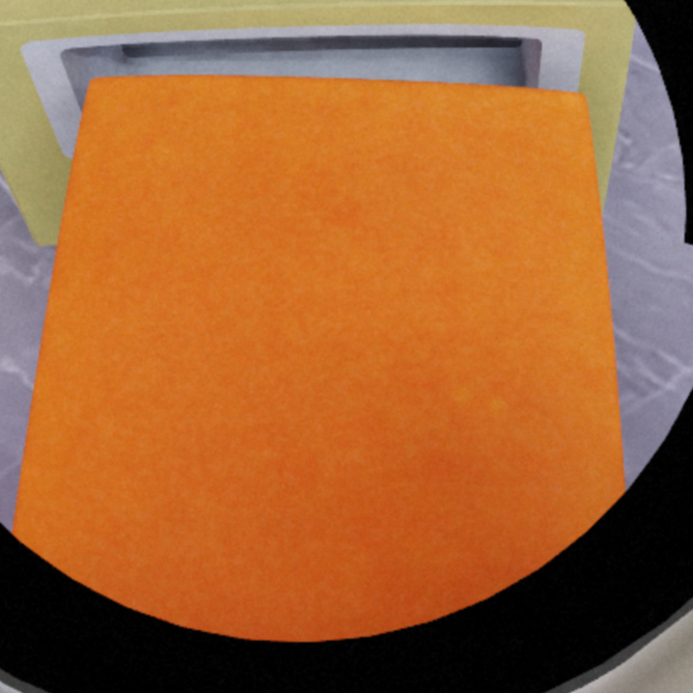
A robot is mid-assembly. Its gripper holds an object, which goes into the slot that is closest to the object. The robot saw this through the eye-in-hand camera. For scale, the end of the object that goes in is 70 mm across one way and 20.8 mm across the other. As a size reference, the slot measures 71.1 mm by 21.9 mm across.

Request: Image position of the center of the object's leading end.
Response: (338, 117)

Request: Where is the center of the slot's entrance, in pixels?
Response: (299, 93)

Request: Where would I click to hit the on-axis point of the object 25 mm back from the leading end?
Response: (331, 265)

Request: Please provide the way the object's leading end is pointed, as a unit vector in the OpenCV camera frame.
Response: [0.03, -0.87, 0.49]

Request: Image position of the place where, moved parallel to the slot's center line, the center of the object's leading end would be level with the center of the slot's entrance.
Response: (340, 94)

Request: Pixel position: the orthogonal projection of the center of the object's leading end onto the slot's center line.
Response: (296, 116)

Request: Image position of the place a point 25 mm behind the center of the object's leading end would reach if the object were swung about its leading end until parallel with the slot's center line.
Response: (326, 250)

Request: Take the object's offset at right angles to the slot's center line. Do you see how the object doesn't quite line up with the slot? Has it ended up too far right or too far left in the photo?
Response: It's ended up too far right.

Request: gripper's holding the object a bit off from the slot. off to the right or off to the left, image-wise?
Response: to the right

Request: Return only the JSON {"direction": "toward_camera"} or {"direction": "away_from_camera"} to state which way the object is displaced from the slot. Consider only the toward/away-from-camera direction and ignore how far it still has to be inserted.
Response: {"direction": "toward_camera"}

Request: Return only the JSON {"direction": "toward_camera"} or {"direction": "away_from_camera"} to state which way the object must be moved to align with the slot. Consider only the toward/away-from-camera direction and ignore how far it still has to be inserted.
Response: {"direction": "away_from_camera"}

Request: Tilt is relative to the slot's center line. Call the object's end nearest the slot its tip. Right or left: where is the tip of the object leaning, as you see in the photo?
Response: left

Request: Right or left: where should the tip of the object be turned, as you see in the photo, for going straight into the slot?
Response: right

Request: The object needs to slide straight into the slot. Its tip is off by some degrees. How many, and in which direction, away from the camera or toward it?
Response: 8 degrees, toward the camera.

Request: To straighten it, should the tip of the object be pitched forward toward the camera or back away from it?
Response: The tip should be pitched back away from the camera.

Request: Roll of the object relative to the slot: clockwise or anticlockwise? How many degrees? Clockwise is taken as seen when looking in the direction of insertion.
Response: 6° clockwise

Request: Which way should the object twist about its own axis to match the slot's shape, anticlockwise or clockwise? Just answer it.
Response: anticlockwise
